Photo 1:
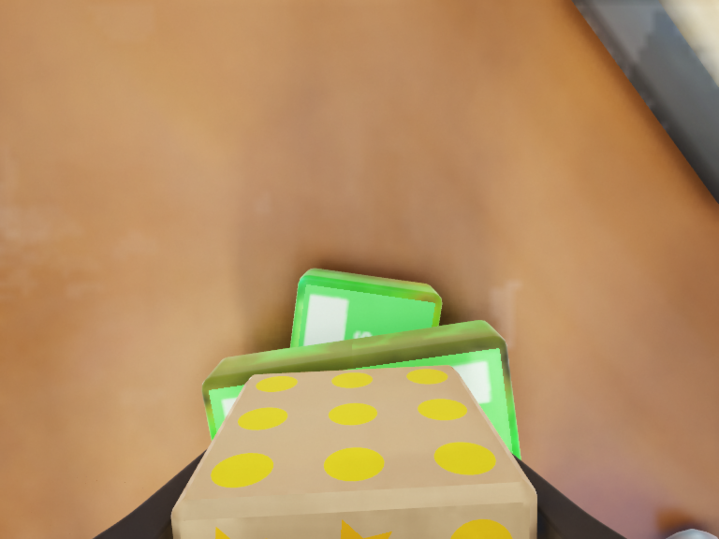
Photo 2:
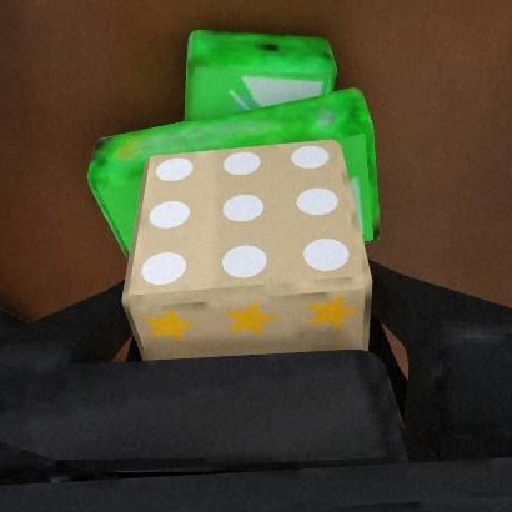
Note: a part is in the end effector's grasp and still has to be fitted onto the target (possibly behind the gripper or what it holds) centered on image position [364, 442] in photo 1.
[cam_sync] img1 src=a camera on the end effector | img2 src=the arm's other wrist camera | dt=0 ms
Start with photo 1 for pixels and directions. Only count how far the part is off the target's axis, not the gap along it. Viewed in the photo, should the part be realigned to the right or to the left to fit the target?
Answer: Right

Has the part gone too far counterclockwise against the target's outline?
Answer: No

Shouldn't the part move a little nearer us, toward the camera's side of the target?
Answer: Yes
